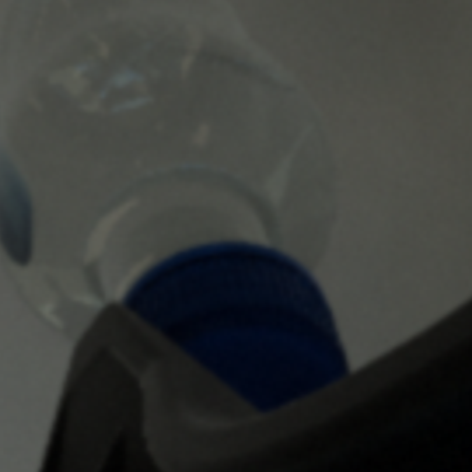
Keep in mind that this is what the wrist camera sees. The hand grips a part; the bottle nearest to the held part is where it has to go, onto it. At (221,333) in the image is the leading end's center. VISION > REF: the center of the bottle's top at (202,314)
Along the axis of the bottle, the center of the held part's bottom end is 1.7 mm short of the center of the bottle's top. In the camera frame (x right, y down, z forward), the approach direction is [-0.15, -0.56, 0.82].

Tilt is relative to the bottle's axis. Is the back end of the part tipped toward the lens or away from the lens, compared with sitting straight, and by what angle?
Away from the lens, 4°
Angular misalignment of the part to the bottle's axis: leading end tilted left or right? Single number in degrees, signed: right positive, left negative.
4
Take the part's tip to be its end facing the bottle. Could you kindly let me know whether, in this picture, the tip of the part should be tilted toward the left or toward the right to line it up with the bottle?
The tip should be tilted toward the left.
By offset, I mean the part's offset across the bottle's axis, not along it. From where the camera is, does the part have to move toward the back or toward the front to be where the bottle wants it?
front
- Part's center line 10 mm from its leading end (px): (231,378)
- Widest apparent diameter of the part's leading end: 220 px
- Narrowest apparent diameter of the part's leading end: 172 px
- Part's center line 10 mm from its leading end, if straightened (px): (235,372)
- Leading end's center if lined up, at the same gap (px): (204,321)
